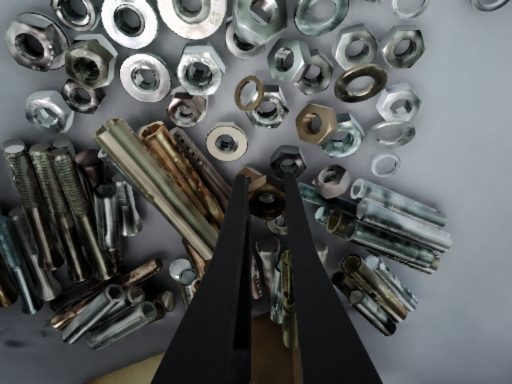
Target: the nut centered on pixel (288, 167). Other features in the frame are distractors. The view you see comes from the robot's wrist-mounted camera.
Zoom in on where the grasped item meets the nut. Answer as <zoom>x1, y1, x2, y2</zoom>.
<zoom>210, 130, 330, 250</zoom>
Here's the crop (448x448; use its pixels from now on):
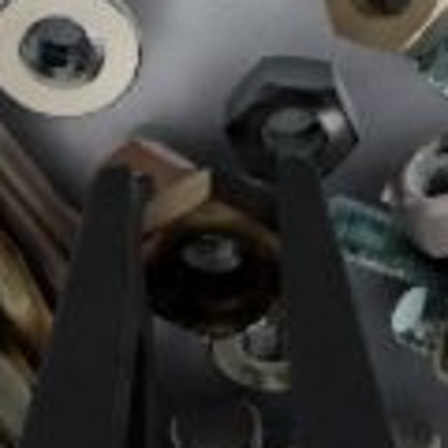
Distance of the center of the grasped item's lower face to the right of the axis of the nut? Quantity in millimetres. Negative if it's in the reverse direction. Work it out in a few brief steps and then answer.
Leading end at (214, 236), nut at (292, 138)
Gap along the axis ≈ 8.7 mm
Pushed straight on, it lands at (214, 184)
Its miss has a component of 80.0 px to the left
Scale that way ≈ 9.4 px/mm
Offset = 80.0 / 9.4 = 8.5 mm
So: -8.5
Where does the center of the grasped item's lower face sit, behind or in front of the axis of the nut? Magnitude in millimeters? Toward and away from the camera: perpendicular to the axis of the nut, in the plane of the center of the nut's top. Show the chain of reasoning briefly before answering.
Leading end at (214, 236), nut at (292, 138)
Gap along the axis ≈ 8.7 mm
Pushed straight on, it lands at (214, 184)
Its miss has a component of 42.7 px away from the viewer
Scale that way ≈ 7.49 px/mm
Offset = 42.7 / 7.49 = 5.7 mm
So: behind, 5.7 mm
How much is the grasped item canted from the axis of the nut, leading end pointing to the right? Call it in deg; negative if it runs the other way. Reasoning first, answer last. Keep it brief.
Leading end at (214, 236)
10 mm back along its center line: (214, 290)
If it were straight, that would be at (215, 302)
The difference has a component of 0.4 px to the left
At about 10.27 px/mm, that's 0.4 / 10.27 = 0.0 mm
Its tail end leans asin(0.0 / 10) = 0° that way
So: 0
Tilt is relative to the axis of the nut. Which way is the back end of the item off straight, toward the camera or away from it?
Toward the camera, by 9°.
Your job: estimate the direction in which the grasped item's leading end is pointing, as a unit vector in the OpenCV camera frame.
[0.03, -0.52, 0.85]
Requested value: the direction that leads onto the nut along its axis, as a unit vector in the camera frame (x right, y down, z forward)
[0.02, -0.64, 0.77]
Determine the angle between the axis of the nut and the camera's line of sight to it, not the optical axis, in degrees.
36 deg
